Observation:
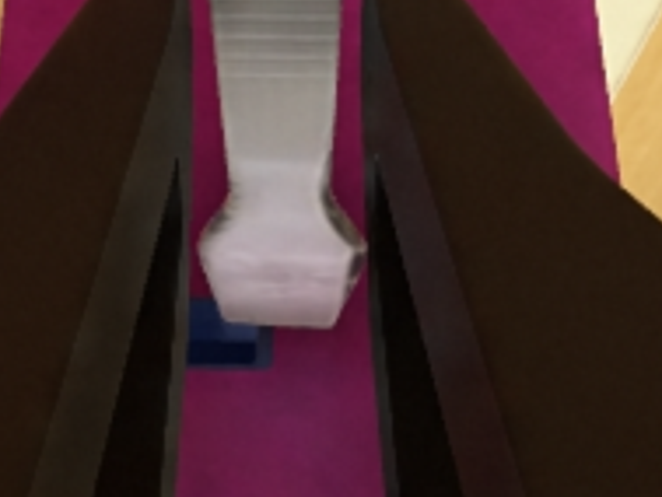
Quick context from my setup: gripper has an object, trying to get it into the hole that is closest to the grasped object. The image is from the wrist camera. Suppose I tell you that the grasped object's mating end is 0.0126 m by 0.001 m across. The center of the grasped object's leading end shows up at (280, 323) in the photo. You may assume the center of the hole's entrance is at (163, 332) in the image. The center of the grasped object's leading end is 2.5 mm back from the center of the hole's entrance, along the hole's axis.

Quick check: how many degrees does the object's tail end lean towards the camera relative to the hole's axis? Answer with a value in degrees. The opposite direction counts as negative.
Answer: -1
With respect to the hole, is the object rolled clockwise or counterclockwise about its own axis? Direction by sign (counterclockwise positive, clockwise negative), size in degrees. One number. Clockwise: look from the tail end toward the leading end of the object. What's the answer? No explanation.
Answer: -1
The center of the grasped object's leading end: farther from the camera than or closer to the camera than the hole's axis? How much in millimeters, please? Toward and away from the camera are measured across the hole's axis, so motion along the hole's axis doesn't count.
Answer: 1 mm closer
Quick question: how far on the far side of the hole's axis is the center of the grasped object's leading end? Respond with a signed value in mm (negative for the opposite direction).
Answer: -1
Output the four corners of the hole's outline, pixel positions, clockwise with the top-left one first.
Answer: (72, 300), (257, 302), (257, 364), (67, 362)
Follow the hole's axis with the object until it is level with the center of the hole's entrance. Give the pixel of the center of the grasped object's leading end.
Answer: (280, 334)
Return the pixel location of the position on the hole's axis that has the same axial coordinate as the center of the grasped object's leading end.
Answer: (161, 321)
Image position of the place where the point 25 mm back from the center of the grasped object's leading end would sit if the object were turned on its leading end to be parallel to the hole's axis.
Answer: (276, 207)
